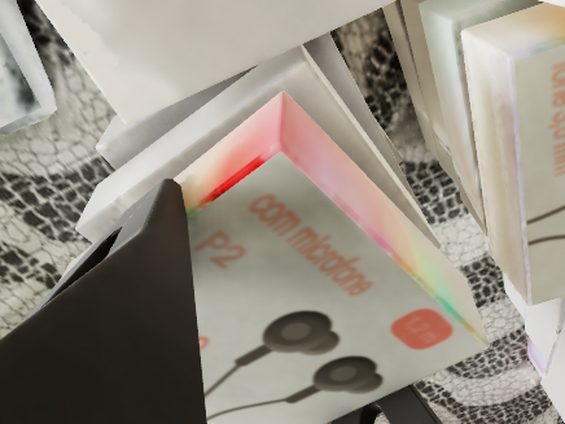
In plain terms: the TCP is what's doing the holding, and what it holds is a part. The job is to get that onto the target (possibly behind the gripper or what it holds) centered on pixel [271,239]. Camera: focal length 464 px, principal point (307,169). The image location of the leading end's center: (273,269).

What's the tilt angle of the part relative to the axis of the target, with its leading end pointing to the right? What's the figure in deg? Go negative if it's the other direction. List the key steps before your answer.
Leading end at (273,269)
20 mm back along its center line: (270,333)
If it were straight, that would be at (279,328)
The difference has a component of 9.3 px to the left
At about 4.37 px/mm, that's 9.3 / 4.37 = 2.1 mm
Its tail end leans asin(2.1 / 20) = 6° that way, so its leading end points to the right
Answer: 6
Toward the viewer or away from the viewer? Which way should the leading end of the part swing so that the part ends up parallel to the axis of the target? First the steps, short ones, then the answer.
If it were straight, the part would be seen about 42° from end-on
It's seen about 46° from end-on
Its tail end leans 46 - 42 = 4° away from the viewer, so its leading end points toward the viewer
Answer: Away
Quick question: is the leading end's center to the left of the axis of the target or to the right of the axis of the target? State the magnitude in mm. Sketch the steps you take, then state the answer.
Leading end at (273,269), target at (271,239)
Gap along the axis ≈ 12.7 mm
Pushed straight on, it lands at (270,240)
Its miss has a component of 0.1 px to the left
Scale that way ≈ 3.46 px/mm
Offset = 0.1 / 3.46 = 0.0 mm
Answer: 0.0 mm
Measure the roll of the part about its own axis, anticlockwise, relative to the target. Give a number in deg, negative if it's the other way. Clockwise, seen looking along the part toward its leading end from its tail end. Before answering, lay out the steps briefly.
Across its leading end, its midline runs from (180,329) to (388,196)
Matched to the target, that would run from (171,322) to (396,206)
So it's rolled about 6° anticlockwise
Answer: 6
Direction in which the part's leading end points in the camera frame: [-0.02, -0.56, 0.83]
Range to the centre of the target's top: 13.7 cm
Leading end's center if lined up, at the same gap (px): (273,269)
